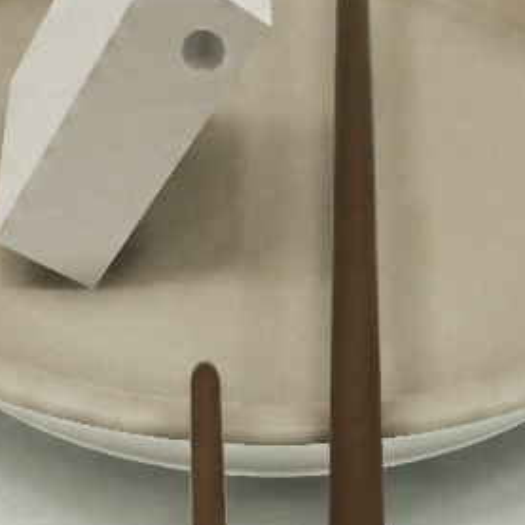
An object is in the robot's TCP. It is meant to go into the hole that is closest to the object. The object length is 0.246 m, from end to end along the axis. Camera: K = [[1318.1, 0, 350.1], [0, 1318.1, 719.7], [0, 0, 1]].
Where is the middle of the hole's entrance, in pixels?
[203, 51]
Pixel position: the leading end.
[204, 367]
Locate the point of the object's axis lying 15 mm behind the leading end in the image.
[207, 465]
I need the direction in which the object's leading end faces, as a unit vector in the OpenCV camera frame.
[-0.06, -0.94, 0.33]
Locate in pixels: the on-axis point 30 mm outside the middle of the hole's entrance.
[204, 167]
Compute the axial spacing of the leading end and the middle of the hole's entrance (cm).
6.71
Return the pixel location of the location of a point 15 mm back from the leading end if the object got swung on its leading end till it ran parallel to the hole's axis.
[205, 448]
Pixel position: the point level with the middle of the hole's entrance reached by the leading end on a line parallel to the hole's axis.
[202, 79]
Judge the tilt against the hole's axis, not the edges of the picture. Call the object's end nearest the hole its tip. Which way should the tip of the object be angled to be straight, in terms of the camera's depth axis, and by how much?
Away from the camera, 13°
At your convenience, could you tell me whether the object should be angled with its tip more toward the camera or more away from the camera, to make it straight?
Away
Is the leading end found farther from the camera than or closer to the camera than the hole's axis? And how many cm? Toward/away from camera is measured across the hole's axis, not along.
0.48 cm farther
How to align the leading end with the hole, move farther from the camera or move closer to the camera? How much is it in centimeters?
0.48 cm closer
